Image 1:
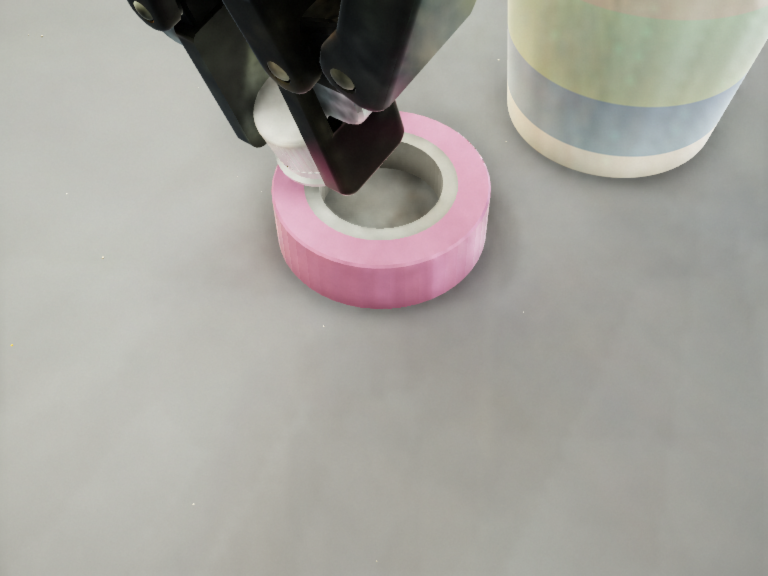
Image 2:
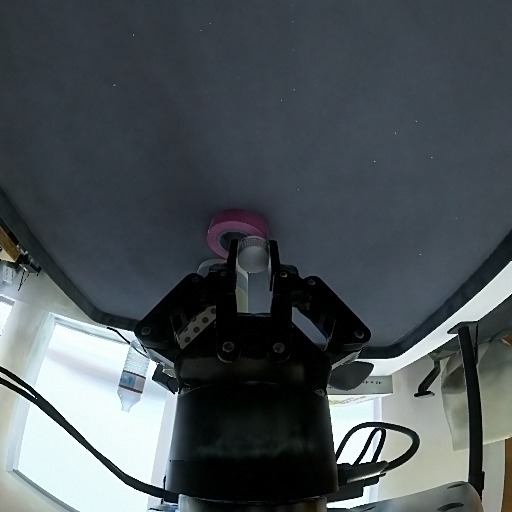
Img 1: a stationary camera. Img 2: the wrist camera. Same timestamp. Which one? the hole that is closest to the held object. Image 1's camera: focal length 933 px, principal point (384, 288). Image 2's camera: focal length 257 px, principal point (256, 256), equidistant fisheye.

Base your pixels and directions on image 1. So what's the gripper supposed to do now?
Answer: Tilt the held object's tail end 18.1° right and 10.3° away from the camera, pivoting on its leading end. Move the held object 12 mm right and 10 mm toward the camera. Then guide it straight in.
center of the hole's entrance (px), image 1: (380, 182)
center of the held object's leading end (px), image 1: (329, 138)
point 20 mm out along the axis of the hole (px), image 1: (379, 117)
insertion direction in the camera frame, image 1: [0.01, 0.62, 0.79]
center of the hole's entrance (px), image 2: (236, 243)
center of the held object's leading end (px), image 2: (253, 249)
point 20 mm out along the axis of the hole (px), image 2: (232, 262)
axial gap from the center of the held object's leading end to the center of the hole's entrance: 5 mm
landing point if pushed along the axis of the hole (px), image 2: (254, 244)
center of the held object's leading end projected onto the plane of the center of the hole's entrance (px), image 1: (331, 154)

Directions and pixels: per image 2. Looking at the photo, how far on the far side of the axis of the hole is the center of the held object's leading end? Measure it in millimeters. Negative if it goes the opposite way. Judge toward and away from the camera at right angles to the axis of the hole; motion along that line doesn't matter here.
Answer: -2
